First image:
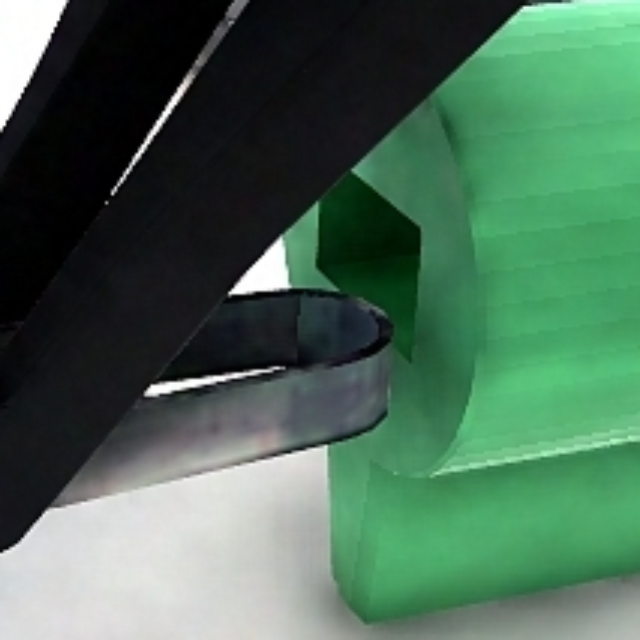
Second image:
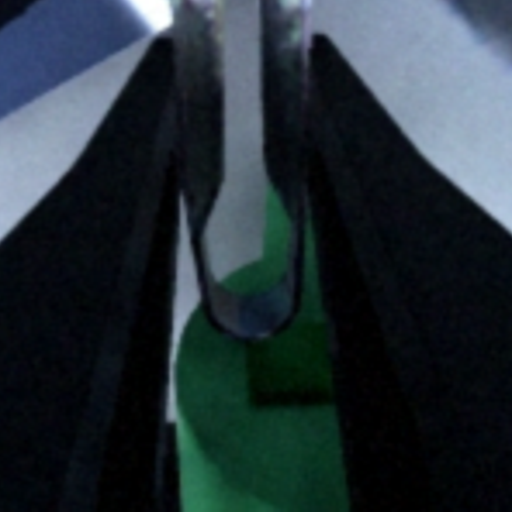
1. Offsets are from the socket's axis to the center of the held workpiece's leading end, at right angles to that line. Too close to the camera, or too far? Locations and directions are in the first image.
Too close.

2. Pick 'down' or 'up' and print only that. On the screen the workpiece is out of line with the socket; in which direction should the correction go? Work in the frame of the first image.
up

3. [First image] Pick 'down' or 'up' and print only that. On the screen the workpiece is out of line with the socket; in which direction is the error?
down

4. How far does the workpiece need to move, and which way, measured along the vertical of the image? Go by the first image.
9.7 mm toward the top
